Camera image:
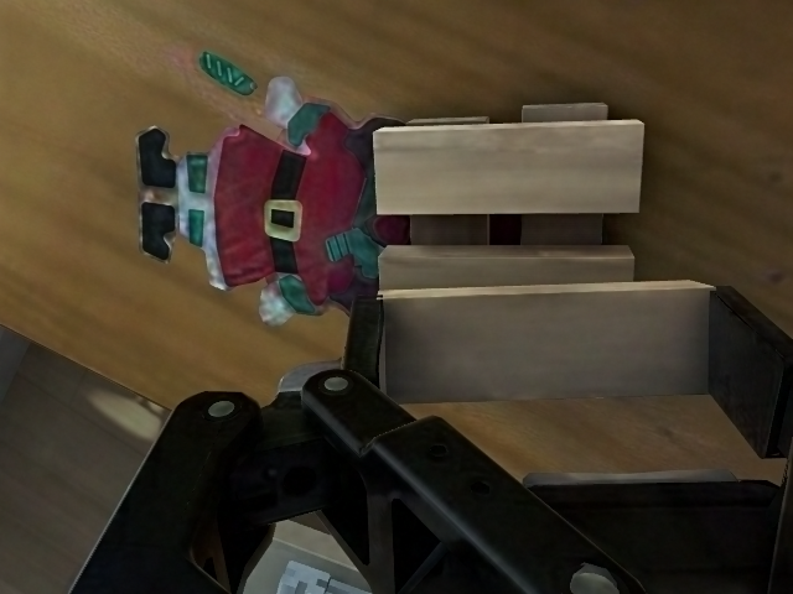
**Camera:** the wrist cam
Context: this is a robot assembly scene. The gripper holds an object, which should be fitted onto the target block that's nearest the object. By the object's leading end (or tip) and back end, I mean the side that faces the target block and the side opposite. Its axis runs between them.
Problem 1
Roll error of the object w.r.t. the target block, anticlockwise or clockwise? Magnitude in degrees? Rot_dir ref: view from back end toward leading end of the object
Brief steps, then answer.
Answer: Across its leading end, its midline runs from (379, 339) to (689, 329)
Matched to the target block, that would run from (379, 338) to (689, 330)
So it's rolled about 0°
=> 0°

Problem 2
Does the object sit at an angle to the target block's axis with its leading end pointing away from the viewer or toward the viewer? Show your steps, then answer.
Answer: Leading end at (534, 334)
10 mm back along its center line: (542, 342)
If it were straight, that would be at (534, 350)
The difference has a component of 7.8 px toward the viewer
At about 4.03 px/mm, that's 7.8 / 4.03 = 1.9 mm
Its back end leans asin(1.9 / 10) = 11° that way, so its leading end points away from the viewer
=> Away

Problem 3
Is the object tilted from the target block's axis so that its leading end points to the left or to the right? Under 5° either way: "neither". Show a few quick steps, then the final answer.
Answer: Leading end at (534, 334)
10 mm back along its center line: (542, 342)
If it were straight, that would be at (534, 350)
The difference has a component of 7.6 px to the right
At about 4.44 px/mm, that's 7.6 / 4.44 = 1.7 mm
Its back end leans asin(1.7 / 10) = 10° that way, so its leading end points to the left
=> Left

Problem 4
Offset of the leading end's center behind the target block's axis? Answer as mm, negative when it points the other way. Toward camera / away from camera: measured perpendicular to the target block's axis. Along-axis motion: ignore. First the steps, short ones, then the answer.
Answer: Leading end at (534, 334), target block at (502, 296)
Gap along the axis ≈ 40.1 mm
Pushed straight on, it lands at (533, 285)
Its miss has a component of 12.6 px toward the viewer
Scale that way ≈ 3.18 px/mm
Offset = 12.6 / 3.18 = 4.0 mm
=> -4.0

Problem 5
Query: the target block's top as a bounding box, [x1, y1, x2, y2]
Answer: [376, 255, 636, 338]

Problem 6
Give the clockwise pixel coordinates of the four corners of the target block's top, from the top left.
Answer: (376, 255), (636, 256), (631, 338), (381, 332)

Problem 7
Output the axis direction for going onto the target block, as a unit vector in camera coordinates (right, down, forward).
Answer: [0.18, -0.31, 0.93]

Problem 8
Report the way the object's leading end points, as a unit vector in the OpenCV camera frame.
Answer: [0.01, -0.13, 0.99]

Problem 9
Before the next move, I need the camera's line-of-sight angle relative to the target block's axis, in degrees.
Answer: 18°

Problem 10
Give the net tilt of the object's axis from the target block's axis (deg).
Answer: 15°
